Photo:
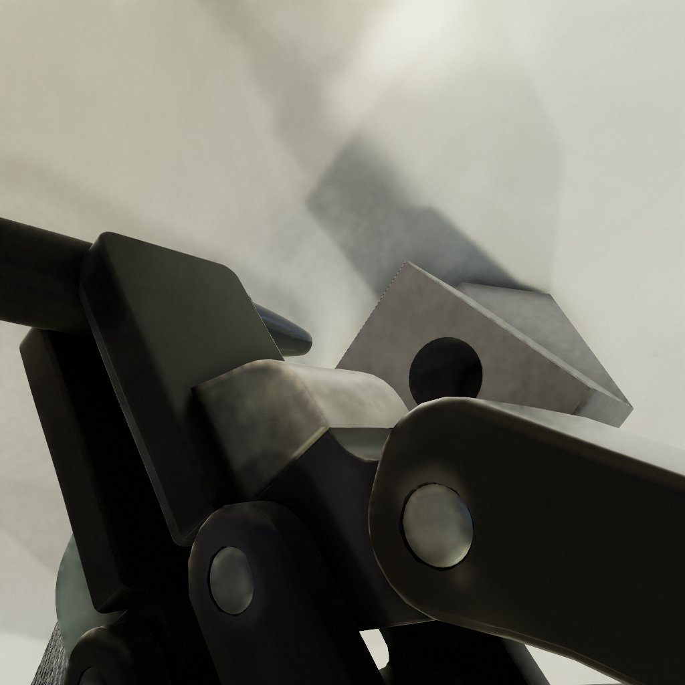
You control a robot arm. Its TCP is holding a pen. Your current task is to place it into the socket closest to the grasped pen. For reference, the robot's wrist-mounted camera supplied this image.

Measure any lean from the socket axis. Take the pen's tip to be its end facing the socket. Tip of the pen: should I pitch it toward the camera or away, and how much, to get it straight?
Away, 4.2°
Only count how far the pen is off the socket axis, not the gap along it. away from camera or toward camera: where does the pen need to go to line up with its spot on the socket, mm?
toward camera, 11.2 mm
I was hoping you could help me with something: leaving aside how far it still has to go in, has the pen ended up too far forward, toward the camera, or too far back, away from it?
back
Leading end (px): (304, 343)
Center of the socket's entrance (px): (444, 376)
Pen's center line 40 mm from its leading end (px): (93, 288)
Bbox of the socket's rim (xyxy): [409, 337, 482, 416]
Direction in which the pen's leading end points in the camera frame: [0.62, 0.18, 0.76]
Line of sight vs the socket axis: 26.9 deg
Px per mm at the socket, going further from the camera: 4.4
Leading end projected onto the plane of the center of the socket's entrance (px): (396, 371)
